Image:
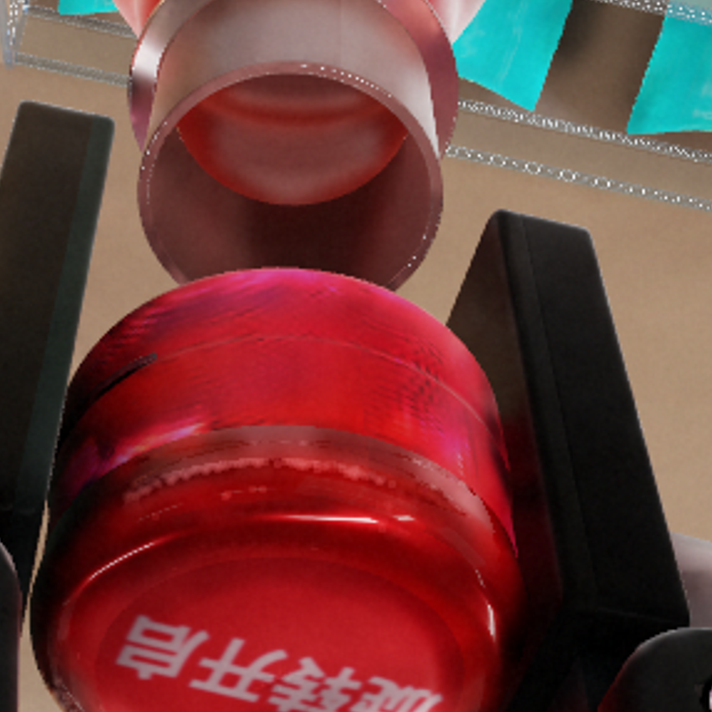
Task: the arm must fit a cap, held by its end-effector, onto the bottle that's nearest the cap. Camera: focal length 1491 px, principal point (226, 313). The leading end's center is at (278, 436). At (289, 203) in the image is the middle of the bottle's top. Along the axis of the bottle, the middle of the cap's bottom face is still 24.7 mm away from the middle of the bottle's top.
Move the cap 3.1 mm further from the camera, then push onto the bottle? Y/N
No. That move goes the wrong way. Tilt the cap's tail end 5 degrees nearer to the camera, pivoting on its leading end. Move the cap 3.1 mm nearer to the camera. Then push it straight on.
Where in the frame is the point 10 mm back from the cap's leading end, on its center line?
(278, 553)
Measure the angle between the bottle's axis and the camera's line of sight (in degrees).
30
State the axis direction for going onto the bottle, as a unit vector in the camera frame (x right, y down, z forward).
[0.05, -0.56, 0.83]
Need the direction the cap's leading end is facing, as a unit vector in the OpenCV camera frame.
[0.03, -0.63, 0.78]
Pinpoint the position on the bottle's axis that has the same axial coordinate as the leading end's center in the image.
(283, 397)
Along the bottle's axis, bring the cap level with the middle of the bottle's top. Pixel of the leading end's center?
(285, 238)
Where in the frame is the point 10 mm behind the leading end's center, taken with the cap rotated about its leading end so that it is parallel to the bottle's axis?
(274, 542)
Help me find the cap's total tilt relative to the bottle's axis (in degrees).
5
